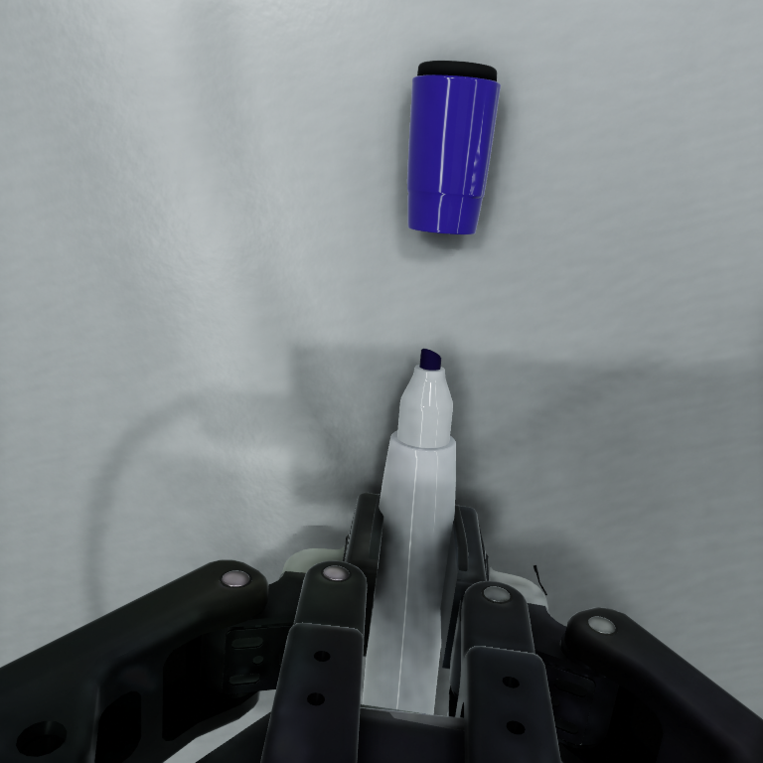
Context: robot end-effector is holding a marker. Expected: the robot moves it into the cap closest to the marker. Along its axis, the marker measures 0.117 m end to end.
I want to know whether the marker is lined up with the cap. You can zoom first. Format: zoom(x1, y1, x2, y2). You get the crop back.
zoom(240, 190, 560, 510)
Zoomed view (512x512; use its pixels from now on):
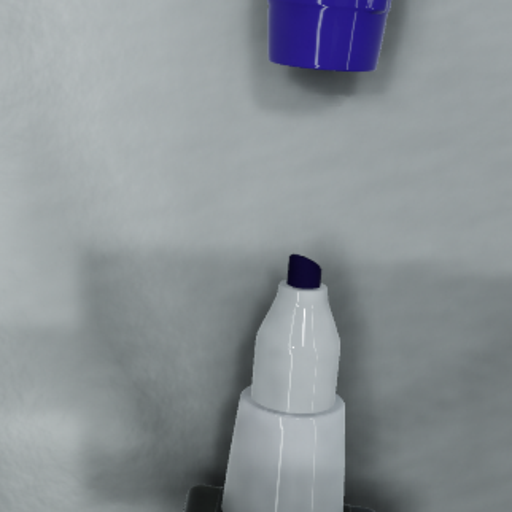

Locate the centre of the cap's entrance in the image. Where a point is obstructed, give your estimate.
(322, 65)

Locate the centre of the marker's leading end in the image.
(302, 253)

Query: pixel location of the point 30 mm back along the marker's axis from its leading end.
(283, 453)

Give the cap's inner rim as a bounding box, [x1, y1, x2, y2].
[275, 59, 368, 71]

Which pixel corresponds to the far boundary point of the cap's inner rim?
(322, 61)

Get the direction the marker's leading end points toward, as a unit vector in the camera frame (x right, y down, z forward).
[0.07, -0.96, -0.27]

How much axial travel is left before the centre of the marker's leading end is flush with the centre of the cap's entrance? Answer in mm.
25.6 mm

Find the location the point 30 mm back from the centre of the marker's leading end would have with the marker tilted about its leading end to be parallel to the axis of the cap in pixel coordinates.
(282, 451)

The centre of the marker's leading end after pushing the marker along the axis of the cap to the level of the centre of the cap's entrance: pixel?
(321, 66)

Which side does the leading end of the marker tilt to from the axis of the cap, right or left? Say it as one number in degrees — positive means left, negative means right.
0

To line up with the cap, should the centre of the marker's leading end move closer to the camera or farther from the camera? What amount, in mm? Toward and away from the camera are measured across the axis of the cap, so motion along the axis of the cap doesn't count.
Hard to tell from this view: somewhere between 0.0 mm and 10.0 mm farther. I'd look again from closer, or from another side.

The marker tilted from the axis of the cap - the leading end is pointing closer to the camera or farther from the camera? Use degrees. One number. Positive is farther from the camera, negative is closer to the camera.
+1
